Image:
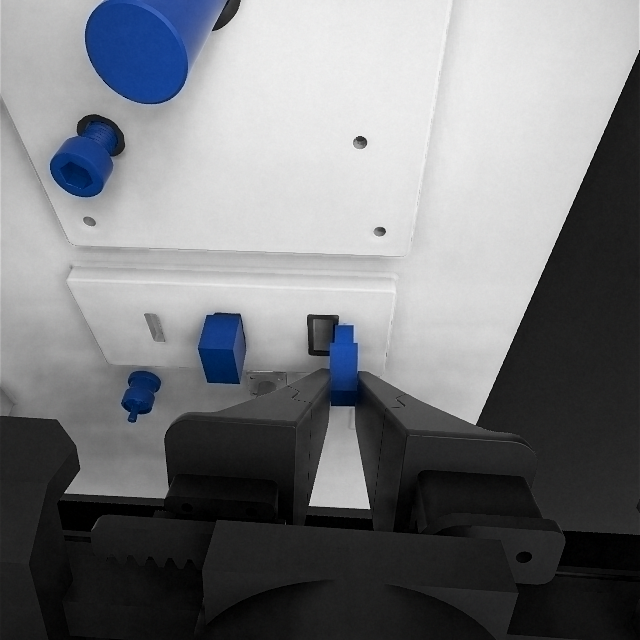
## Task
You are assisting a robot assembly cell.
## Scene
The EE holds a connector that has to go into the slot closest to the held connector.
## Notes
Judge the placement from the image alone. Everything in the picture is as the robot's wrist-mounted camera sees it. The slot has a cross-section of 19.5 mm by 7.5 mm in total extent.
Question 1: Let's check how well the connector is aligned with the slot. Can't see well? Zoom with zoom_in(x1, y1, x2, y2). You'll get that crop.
zoom_in(290, 260, 420, 390)
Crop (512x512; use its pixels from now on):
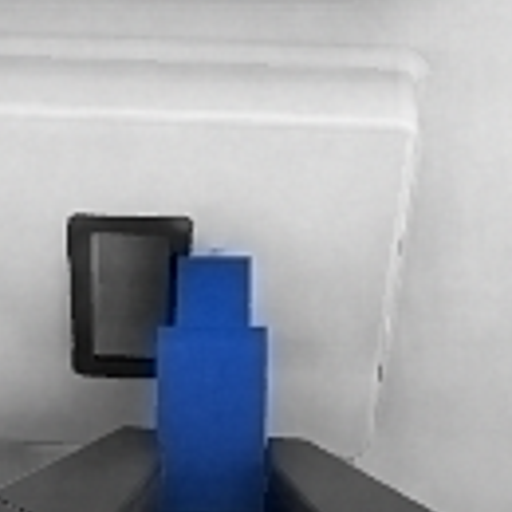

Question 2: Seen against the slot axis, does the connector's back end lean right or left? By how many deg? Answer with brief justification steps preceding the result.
Leading end at (216, 321)
20 mm back along its center line: (212, 492)
If it were straight, that would be at (212, 494)
The difference has a component of 0.1 px right
At about 11.25 px/mm, that's 0.1 / 11.25 = 0.0 mm
Its back end leans asin(0.0 / 20) = 0° that way
Answer: 0°

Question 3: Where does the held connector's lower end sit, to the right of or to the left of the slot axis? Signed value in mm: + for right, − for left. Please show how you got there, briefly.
Leading end at (216, 321), slot at (129, 301)
Gap along the axis ≈ 2.3 mm
Pushed straight in, it lands at (217, 302)
Its miss has a component of 87.4 px right
Scale that way ≈ 10.37 px/mm
Offset = 87.4 / 10.37 = 8.4 mm
Answer: 8.4
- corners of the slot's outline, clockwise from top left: (89, 232), (170, 235), (166, 364), (91, 361)
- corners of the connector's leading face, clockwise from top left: (177, 257), (250, 256), (253, 381), (185, 381)
